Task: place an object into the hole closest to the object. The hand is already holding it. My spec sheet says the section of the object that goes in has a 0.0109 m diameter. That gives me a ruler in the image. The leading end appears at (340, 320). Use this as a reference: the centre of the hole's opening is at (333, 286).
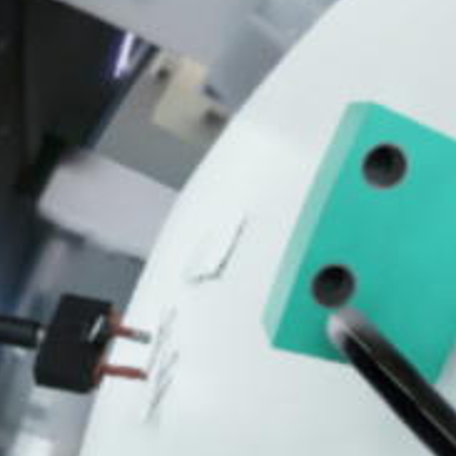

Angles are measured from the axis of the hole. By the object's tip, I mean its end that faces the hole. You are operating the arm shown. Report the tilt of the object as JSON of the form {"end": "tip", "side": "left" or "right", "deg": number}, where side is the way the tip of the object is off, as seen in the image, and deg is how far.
{"end": "tip", "side": "left", "deg": 13}
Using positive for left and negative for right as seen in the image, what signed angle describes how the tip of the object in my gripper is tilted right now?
13°
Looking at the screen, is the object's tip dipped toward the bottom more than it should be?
No
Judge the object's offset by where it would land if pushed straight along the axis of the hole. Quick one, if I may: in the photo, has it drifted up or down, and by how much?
Down, 6.3 mm
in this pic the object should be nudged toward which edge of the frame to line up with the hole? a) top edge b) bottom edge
a
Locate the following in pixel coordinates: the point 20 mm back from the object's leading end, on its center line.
(381, 364)
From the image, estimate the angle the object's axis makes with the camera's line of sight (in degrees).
48
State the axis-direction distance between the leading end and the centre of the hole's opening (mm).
10.6
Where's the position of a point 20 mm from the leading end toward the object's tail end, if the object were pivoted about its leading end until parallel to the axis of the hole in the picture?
(360, 348)
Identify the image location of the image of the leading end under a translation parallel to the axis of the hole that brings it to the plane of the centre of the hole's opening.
(331, 308)
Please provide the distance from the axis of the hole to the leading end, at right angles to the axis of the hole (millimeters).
6.5
